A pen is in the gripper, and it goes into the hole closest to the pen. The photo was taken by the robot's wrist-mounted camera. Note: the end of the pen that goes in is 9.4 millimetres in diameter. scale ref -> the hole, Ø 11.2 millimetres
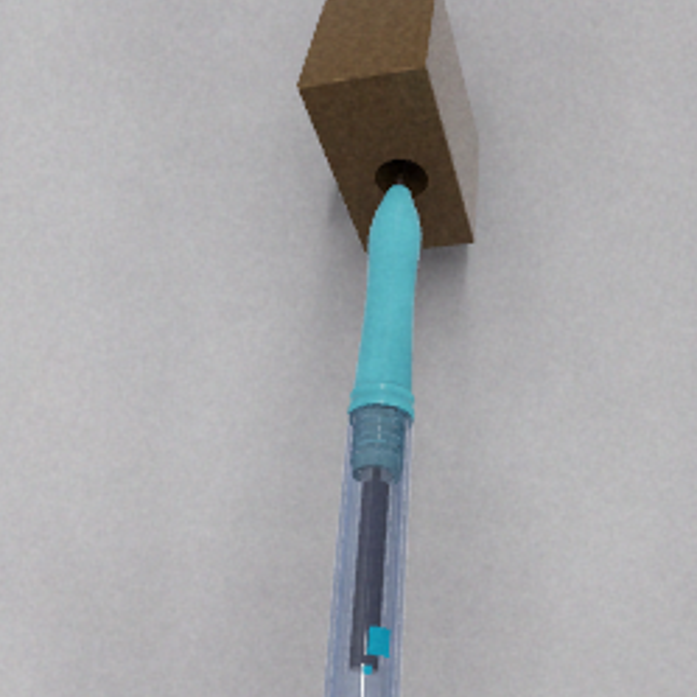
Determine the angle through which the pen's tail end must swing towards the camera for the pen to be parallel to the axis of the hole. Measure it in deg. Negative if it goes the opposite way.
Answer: 1
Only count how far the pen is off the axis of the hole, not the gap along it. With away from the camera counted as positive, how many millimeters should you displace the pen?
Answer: 10 mm
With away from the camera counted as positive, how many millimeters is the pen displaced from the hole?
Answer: -10 mm
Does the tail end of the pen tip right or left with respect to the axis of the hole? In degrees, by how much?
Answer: right, 2°
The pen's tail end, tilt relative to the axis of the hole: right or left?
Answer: right
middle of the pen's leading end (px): (400, 174)
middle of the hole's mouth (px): (401, 179)
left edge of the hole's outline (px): (375, 175)
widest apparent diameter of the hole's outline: 53 px
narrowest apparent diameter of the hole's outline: 39 px
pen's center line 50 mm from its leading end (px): (382, 393)
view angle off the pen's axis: 43°
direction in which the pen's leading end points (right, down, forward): [0.03, -0.83, 0.55]
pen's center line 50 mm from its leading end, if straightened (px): (370, 387)
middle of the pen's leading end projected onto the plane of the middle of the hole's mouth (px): (404, 144)
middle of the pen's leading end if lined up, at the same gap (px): (397, 210)
